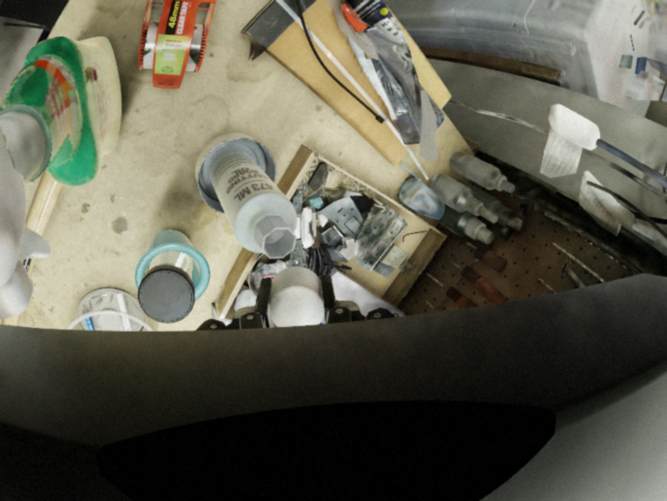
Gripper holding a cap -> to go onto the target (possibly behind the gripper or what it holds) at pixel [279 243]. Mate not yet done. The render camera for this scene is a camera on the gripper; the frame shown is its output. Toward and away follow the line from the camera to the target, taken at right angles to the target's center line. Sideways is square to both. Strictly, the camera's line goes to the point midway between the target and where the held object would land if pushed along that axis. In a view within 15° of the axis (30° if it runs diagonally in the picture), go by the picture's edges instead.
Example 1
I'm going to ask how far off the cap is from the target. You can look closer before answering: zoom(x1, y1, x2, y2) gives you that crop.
zoom(200, 200, 350, 350)
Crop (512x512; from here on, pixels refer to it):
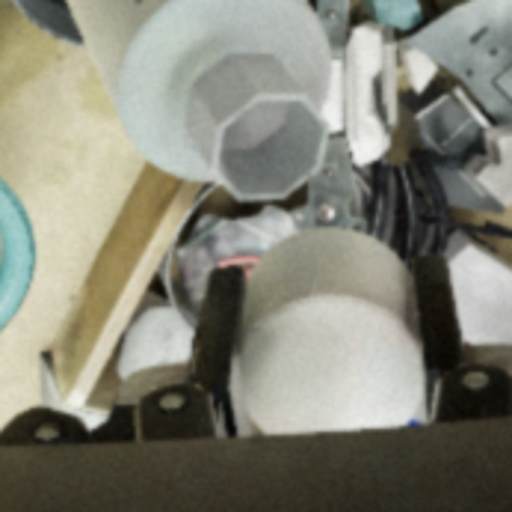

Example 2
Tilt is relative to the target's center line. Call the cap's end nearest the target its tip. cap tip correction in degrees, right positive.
-15.3

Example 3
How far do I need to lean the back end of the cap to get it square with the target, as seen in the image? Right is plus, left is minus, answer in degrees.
15.3°

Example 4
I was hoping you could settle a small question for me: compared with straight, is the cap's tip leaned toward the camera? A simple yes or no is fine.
No

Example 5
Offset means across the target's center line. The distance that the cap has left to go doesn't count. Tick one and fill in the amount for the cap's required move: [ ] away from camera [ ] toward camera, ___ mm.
Toward camera, 8.7 mm

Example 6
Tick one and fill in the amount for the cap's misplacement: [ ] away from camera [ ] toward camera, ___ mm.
Away from camera, 8.7 mm
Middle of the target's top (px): x=270, y=148
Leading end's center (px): x=330, y=304
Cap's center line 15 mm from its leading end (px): x=330, y=347
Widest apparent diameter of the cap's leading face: 173 px
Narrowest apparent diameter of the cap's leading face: 150 px
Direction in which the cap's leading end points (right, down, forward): [-0.09, -0.39, 0.91]
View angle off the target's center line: 36.5°
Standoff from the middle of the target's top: 38.9 mm
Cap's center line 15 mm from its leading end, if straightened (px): x=362, y=355
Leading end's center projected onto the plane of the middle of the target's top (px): x=261, y=194
